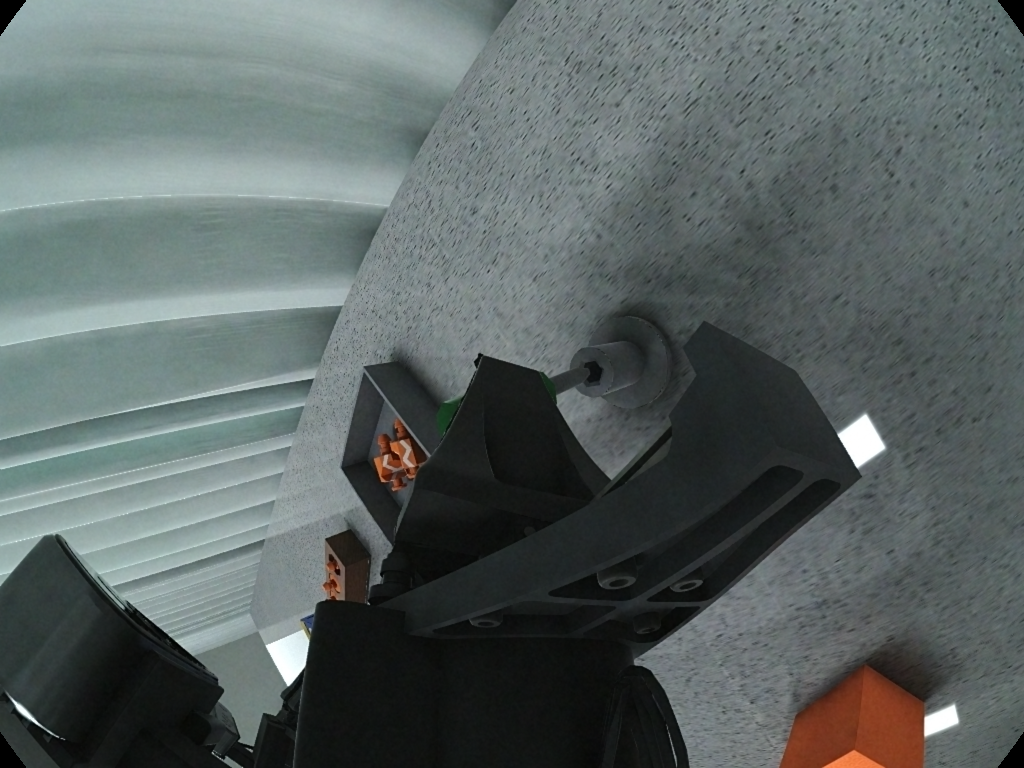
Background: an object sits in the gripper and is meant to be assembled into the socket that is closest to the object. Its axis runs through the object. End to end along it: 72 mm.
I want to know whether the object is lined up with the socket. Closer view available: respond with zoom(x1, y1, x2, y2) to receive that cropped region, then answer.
zoom(510, 320, 610, 420)
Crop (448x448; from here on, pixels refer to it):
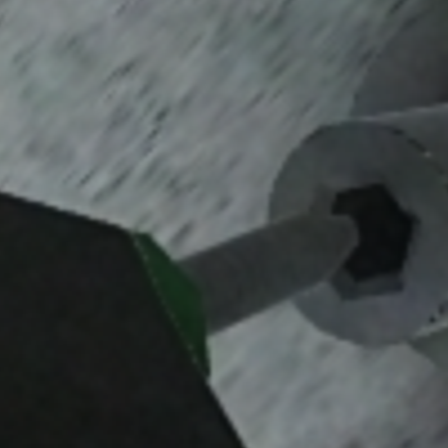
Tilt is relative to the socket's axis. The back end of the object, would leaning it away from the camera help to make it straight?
No
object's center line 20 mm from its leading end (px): x=218, y=287
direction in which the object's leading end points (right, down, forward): [0.68, -0.26, 0.69]
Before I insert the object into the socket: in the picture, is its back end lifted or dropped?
Dropped
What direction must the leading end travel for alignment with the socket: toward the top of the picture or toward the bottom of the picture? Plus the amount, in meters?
down, 0.001 m
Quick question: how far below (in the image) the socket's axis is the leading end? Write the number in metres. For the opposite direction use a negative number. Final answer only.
-0.001
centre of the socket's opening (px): x=361, y=234
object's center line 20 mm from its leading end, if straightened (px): x=225, y=263
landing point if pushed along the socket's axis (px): x=376, y=224
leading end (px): x=346, y=232
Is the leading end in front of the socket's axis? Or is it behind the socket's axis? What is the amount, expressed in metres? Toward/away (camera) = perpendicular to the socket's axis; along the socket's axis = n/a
in front, 0.002 m
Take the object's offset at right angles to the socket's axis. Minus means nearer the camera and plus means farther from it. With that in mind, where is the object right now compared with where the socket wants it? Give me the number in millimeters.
-2 mm
